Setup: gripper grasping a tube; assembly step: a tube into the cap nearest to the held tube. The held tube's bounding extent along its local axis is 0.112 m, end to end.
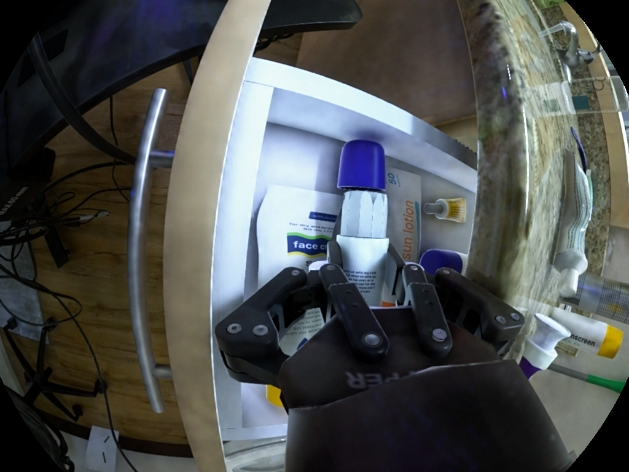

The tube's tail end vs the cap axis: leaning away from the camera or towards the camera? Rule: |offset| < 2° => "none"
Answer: Towards
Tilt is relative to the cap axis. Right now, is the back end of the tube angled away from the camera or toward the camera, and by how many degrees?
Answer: Toward the camera, 5 degrees
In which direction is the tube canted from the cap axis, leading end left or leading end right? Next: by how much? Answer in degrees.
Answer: 1° left
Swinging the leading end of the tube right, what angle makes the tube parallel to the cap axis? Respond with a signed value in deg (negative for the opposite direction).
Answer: 1
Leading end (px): [365, 194]
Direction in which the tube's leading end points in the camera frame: [0.06, -1.00, -0.06]
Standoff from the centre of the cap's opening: 4.2 mm
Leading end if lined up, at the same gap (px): [360, 194]
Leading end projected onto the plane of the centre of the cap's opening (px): [365, 188]
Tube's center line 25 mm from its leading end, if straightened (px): [362, 229]
